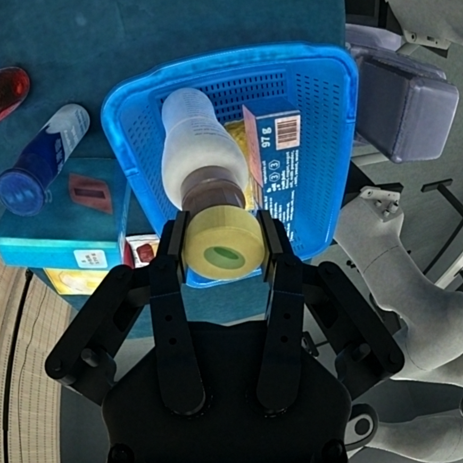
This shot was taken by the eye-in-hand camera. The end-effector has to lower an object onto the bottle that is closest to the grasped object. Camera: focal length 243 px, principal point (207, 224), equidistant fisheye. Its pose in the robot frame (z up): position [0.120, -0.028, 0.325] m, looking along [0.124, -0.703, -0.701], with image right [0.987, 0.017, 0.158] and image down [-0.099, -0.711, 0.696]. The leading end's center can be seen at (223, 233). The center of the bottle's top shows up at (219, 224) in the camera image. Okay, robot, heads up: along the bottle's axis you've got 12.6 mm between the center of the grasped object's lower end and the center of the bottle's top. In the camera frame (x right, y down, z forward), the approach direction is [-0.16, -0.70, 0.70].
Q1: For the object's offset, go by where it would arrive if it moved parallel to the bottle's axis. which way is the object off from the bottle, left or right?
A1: right

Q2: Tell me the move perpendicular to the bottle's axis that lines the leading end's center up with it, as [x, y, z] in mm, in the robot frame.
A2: [0.0, -5.8, 0.0]

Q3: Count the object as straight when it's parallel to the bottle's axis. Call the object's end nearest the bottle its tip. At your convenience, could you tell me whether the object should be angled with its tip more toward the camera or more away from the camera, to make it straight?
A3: Toward

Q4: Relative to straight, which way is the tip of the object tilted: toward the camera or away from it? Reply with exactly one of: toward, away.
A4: away

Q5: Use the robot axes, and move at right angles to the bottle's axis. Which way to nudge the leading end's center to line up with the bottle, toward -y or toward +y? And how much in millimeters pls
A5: 5.8 mm -y

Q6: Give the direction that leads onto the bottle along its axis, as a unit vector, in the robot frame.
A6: [0.00, 0.00, -1.00]

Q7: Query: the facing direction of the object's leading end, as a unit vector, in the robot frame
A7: [0.18, -0.05, -0.98]

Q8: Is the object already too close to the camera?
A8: Yes

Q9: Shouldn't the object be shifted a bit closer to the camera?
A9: No

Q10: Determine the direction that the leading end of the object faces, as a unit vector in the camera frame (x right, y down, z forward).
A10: [0.02, -0.67, 0.75]

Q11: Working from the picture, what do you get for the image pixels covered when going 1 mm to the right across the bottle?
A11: 1.7

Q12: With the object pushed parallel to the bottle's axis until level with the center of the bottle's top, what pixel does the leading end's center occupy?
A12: (219, 217)

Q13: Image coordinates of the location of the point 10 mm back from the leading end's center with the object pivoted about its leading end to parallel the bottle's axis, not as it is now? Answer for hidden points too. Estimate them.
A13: (227, 247)
